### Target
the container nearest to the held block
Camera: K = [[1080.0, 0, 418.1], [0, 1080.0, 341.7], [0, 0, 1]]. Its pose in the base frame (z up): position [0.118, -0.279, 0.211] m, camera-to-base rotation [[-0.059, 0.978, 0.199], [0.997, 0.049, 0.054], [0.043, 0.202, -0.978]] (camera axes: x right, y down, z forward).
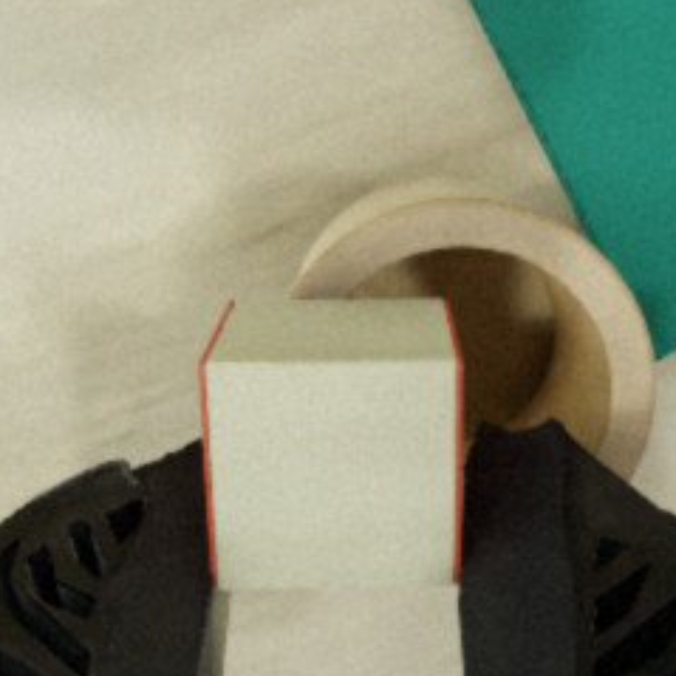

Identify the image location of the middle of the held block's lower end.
(341, 396)
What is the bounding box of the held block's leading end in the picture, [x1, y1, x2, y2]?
[230, 297, 447, 490]
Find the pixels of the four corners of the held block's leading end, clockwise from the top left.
(230, 299), (447, 297), (445, 487), (240, 490)
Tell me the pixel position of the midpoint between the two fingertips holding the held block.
(338, 428)
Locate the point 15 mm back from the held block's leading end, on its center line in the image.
(337, 435)
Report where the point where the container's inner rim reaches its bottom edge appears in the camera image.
(460, 540)
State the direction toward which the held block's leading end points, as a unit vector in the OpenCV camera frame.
[-0.04, -0.29, 0.96]
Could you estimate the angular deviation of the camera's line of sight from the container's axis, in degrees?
15
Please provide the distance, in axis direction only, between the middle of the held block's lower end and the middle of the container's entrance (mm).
3
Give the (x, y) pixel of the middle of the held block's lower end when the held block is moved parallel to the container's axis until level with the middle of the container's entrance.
(342, 391)
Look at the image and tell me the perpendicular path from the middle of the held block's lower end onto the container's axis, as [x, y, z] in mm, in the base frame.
[0.2, 17.5, 0.0]
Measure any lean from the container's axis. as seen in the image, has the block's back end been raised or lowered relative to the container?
it's been lowered.
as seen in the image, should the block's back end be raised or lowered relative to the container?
it should be raised.
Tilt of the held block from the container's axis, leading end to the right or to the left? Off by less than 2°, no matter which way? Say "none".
none
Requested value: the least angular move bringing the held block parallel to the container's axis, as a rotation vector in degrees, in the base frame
[0, -5, 0]
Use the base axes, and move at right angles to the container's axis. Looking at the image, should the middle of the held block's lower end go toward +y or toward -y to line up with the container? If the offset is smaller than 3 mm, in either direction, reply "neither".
+y
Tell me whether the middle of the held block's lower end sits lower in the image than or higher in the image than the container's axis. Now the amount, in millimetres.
1 mm higher
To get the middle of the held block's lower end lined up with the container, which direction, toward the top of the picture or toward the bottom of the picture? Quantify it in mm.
1 mm down
